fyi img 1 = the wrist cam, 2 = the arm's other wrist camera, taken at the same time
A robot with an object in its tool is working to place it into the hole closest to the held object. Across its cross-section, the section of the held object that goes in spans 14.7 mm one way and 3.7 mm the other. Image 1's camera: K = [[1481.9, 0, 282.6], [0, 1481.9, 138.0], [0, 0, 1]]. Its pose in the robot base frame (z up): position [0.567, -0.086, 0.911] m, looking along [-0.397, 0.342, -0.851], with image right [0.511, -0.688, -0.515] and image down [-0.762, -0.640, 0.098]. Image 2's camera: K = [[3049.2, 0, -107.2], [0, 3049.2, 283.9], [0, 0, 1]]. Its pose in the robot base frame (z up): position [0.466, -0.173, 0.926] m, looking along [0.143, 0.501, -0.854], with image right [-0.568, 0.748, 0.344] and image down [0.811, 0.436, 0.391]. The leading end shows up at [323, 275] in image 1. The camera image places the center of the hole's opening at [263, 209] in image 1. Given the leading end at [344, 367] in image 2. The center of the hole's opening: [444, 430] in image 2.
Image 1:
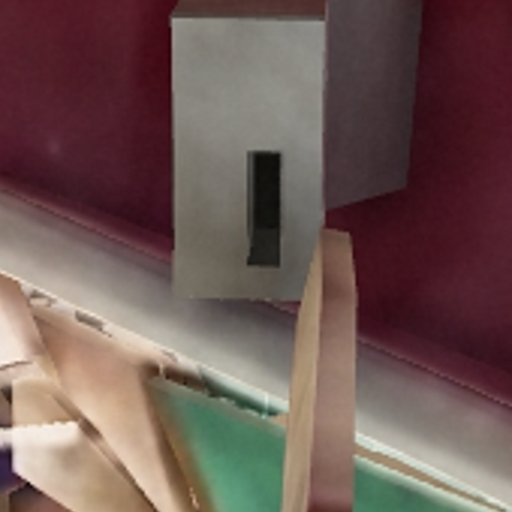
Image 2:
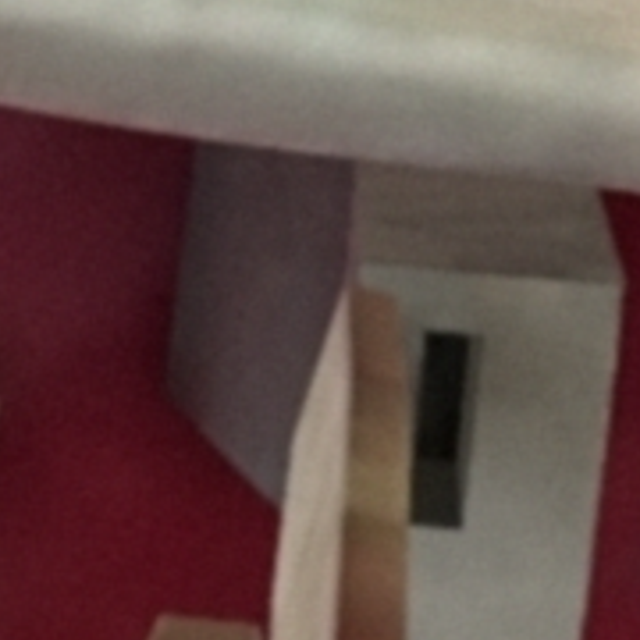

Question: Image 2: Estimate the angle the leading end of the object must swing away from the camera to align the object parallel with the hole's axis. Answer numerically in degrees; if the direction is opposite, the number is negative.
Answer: -0.8

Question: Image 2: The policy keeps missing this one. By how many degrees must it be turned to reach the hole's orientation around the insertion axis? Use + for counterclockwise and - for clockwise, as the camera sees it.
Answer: 12.6°

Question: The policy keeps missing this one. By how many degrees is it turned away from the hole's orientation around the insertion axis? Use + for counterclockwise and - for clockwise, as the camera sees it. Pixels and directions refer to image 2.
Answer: -12.6°

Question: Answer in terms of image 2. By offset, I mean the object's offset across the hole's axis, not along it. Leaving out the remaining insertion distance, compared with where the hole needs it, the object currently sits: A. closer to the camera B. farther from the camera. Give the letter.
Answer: A
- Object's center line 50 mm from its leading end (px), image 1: [316, 471]
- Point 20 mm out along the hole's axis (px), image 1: [254, 262]
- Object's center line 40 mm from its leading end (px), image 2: [341, 560]
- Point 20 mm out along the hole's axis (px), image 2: [451, 524]
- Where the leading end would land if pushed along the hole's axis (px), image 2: [345, 340]
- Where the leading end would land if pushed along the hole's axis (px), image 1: [323, 257]
